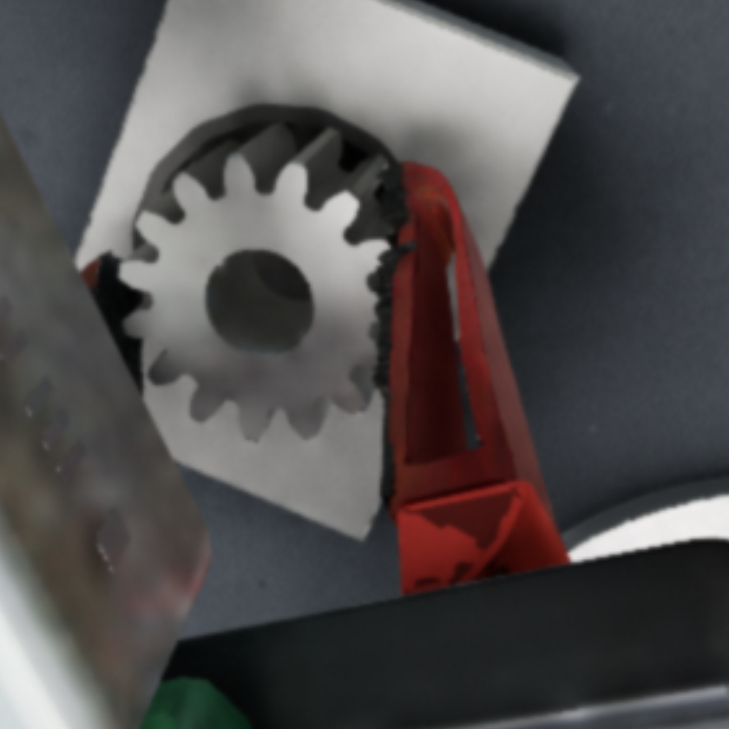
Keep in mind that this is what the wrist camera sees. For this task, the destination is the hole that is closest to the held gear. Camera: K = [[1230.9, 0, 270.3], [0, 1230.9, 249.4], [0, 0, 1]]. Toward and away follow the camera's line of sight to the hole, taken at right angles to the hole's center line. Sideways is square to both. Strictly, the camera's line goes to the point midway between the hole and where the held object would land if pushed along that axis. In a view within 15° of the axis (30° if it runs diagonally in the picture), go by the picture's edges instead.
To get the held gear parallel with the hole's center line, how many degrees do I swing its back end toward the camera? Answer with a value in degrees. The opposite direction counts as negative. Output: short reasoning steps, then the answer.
If it were straight, the held gear would be seen about 16° from end-on
It's seen about 20° from end-on
Its back end leans 20 - 16 = 4° away from the camera, so its leading end points toward the camera
Final answer: 4

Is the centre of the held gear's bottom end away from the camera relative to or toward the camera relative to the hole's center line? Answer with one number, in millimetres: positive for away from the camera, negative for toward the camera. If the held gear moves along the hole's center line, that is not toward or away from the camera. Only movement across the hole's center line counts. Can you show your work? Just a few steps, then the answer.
Leading end at [298, 254], hole at [280, 255]
Gap along the axis ≈ 4.7 mm
Pushed straight in, it lands at [301, 247]
Its miss has a component of 16.7 px toward the camera
Scale that way ≈ 5.89 px/mm
Offset = 16.7 / 5.89 = 2.8 mm
Final answer: -2.8

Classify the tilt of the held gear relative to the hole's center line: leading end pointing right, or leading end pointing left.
Right

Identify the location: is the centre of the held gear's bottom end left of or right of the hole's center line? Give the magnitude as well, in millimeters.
2.6 mm right
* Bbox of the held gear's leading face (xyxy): [172, 124, 430, 378]
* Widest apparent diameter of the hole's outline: 269 px
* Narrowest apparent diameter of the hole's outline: 257 px
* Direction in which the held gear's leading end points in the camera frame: [0.24, -0.27, 0.93]
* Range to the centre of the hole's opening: 20.1 cm
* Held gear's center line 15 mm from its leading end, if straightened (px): [286, 280]
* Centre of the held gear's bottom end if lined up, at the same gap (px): [276, 262]
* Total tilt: 6°
